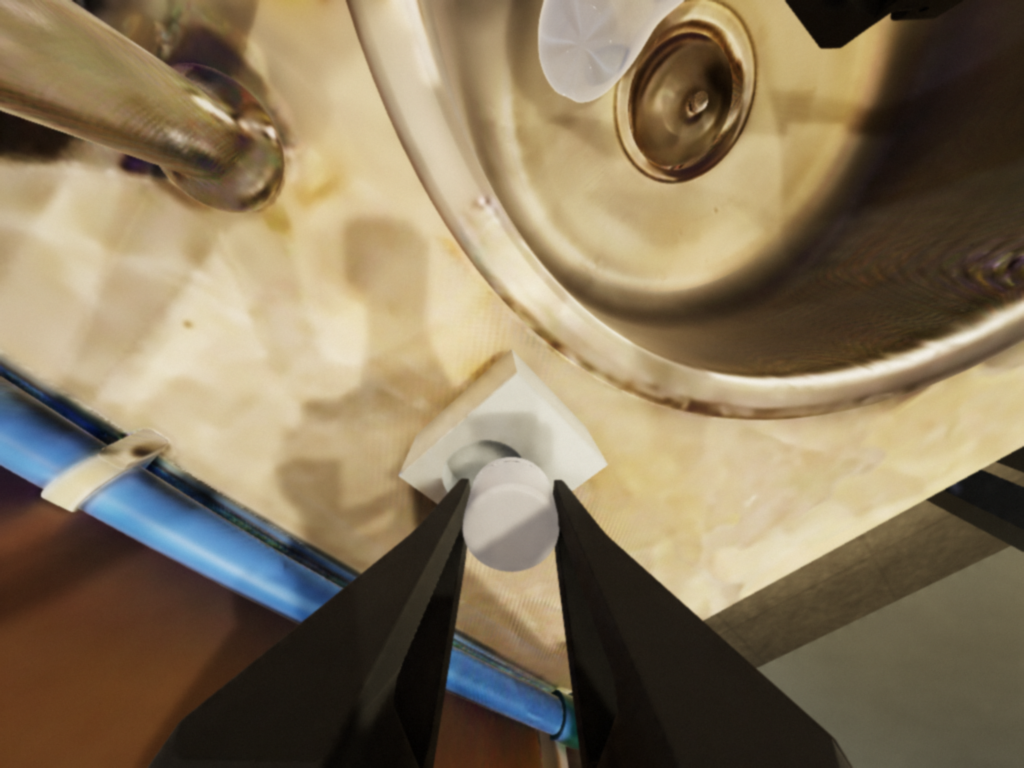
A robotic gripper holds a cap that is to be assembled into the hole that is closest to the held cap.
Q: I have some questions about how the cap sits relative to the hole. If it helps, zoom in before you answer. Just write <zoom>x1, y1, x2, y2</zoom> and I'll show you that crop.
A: <zoom>340, 360, 610, 630</zoom>
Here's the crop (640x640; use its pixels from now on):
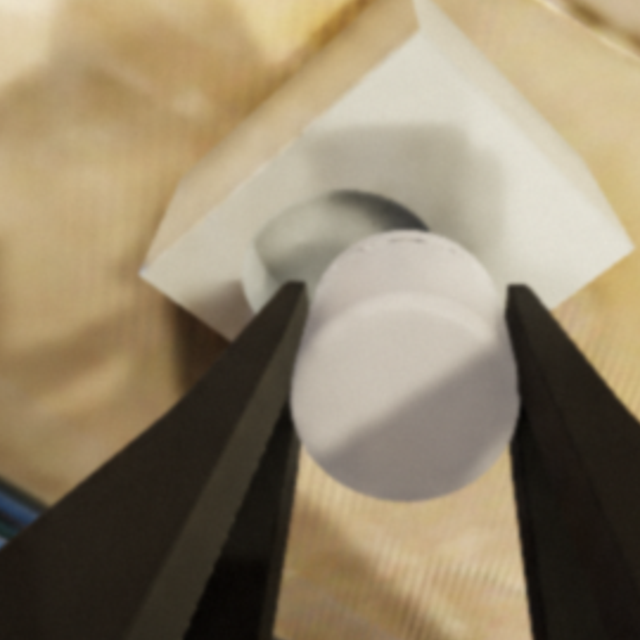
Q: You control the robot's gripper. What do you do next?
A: Swing the cap's rear end 4° right and 12° to the far side, pivoting on its leading end. Shift the cap 10.4 mm left. Then slide it straight in.
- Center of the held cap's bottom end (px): (406, 318)
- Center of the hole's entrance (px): (343, 275)
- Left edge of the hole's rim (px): (242, 280)
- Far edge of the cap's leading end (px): (406, 403)
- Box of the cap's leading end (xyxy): [312, 229, 500, 403]
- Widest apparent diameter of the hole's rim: 200 px
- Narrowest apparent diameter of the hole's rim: 162 px
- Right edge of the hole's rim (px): (442, 270)
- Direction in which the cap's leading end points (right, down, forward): [0.01, -0.17, 0.99]
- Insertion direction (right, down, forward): [-0.07, -0.37, 0.93]
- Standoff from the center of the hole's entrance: 11.9 mm
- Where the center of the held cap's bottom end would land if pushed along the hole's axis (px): (402, 270)
